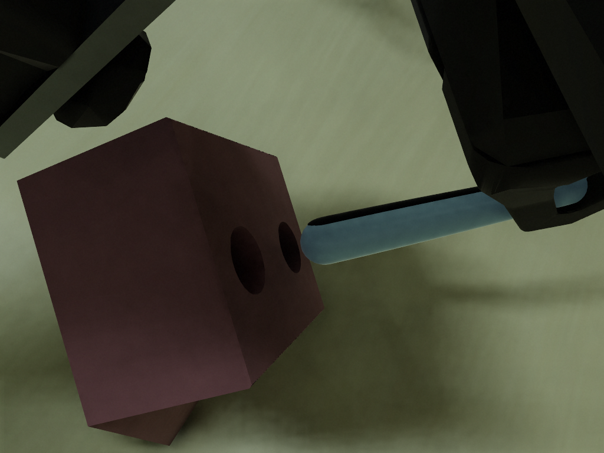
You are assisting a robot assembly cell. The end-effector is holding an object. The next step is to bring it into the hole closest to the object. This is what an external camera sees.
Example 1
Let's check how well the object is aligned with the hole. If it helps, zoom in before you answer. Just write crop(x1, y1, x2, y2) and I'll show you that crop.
crop(160, 40, 500, 380)
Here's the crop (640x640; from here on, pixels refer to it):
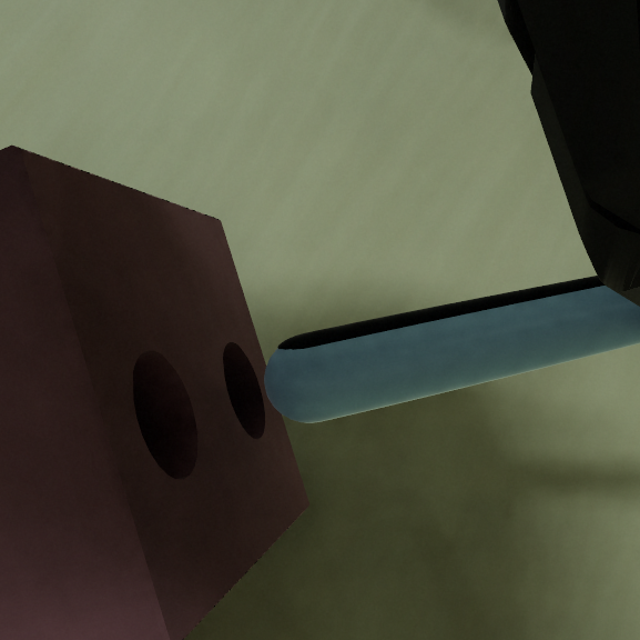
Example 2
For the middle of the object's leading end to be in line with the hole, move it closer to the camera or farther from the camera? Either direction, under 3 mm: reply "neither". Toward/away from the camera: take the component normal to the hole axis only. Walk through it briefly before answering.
Leading end at (265, 388), hole at (245, 390)
Gap along the axis ≈ 5.7 mm
Pushed straight in, it lands at (231, 399)
Its miss has a component of 16.0 px closer to the camera
Scale that way ≈ 1.92 px/mm
Offset = 16.0 / 1.92 = 8.3 mm
Final answer: Farther
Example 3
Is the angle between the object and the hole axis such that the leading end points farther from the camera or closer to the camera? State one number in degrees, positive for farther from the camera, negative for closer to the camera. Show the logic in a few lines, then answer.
If it were straight, the object would be seen about 75° from end-on
It's seen about 80° from end-on
Its rear end leans 80 - 75 = 5° farther from the camera, so its leading end points closer to the camera
Final answer: -5
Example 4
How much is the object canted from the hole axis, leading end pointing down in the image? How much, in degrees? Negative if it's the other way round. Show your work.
Leading end at (265, 388)
50 mm back along its center line: (612, 318)
If it were straight, that would be at (609, 280)
The difference has a component of 37.9 px down in the image
At about 7.34 px/mm, that's 37.9 / 7.34 = 5.2 mm
Its rear end leans asin(5.2 / 50) = 6° that way, so its leading end points up in the image
Final answer: -6
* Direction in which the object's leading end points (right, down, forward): [-0.97, 0.20, 0.16]
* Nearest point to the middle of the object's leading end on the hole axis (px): (277, 379)
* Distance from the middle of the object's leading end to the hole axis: 8.3 mm
